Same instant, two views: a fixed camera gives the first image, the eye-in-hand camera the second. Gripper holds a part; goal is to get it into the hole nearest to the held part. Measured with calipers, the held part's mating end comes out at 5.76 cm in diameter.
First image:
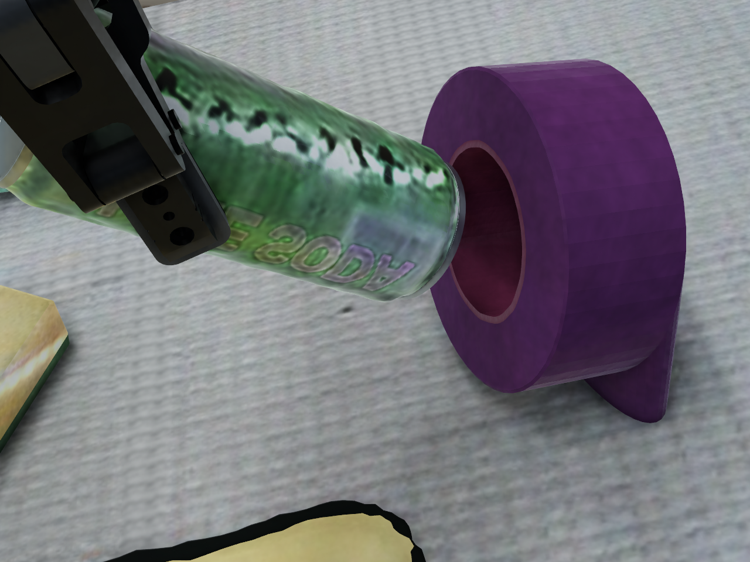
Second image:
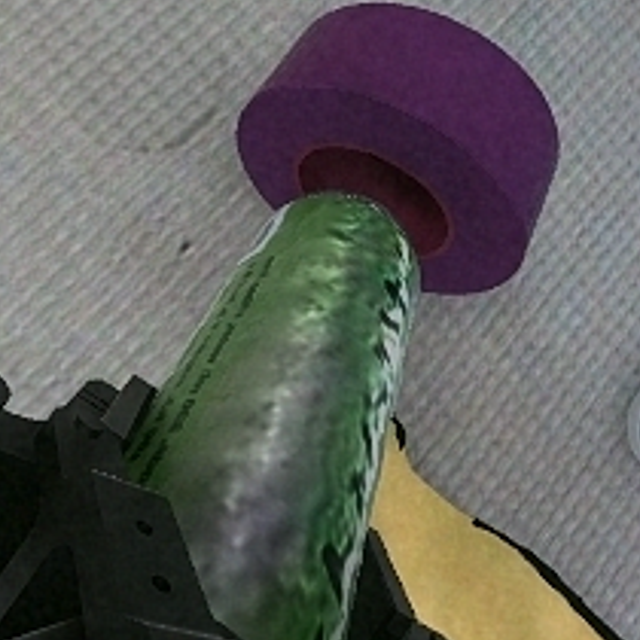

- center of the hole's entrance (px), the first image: (479, 232)
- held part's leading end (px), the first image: (414, 228)
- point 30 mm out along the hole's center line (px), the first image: (403, 243)
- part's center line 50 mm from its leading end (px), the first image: (298, 188)
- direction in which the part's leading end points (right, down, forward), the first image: [0.78, 0.23, 0.59]
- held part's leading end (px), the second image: (342, 254)
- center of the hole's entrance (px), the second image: (370, 205)
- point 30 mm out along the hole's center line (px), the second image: (335, 268)
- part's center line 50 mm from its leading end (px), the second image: (300, 354)
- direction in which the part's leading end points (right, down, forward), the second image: [0.22, -0.48, 0.85]
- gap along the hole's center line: 26.0 mm
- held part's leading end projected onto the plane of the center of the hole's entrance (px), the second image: (373, 198)
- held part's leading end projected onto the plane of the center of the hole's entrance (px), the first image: (481, 219)

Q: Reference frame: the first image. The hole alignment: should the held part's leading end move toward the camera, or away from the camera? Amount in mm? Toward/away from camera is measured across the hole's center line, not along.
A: away, 2.5 mm

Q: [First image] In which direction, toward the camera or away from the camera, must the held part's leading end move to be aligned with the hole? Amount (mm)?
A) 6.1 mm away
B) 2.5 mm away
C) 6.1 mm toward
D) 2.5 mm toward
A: B

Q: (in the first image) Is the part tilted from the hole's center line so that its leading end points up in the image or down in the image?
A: down

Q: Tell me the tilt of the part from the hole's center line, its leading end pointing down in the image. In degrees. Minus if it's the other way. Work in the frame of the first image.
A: 21

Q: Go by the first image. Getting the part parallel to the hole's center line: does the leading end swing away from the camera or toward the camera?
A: toward

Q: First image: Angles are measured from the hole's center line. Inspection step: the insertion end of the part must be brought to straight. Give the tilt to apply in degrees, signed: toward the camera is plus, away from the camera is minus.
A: 19°
